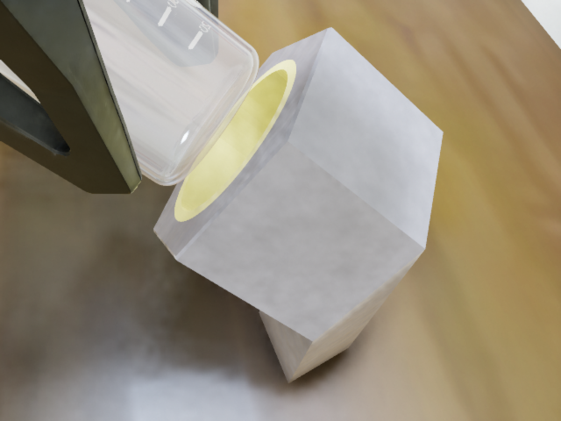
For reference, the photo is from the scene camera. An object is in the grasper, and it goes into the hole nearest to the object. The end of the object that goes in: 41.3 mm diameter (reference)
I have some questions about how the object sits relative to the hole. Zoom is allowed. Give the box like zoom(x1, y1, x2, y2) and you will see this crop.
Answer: zoom(40, 0, 320, 280)
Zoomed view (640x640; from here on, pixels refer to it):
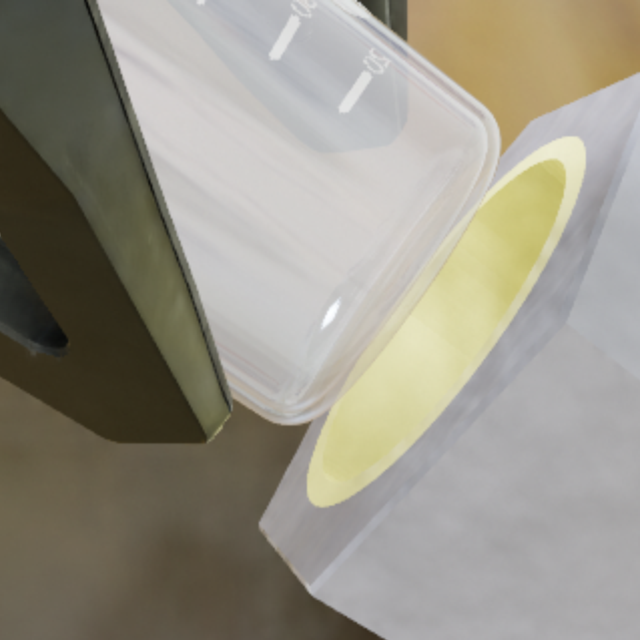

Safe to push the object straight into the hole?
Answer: No. Swing the object's tail end 4° closer to the camera, pivoting on its leading end. Then guide it straight in.

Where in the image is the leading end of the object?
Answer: [405, 286]

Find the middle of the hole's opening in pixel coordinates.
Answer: [437, 318]

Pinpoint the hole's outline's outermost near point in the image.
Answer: [479, 350]

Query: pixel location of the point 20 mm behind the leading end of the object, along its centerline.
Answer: [249, 173]

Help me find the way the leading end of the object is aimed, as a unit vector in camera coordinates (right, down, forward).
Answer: [0.78, 0.54, 0.31]

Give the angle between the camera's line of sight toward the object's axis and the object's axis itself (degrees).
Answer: 83

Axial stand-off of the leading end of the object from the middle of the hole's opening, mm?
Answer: 5.0 mm

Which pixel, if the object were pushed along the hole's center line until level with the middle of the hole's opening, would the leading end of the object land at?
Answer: [441, 313]

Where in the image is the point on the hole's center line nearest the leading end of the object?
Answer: [401, 291]

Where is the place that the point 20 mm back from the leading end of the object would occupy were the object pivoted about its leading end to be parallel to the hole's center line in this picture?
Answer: [251, 171]
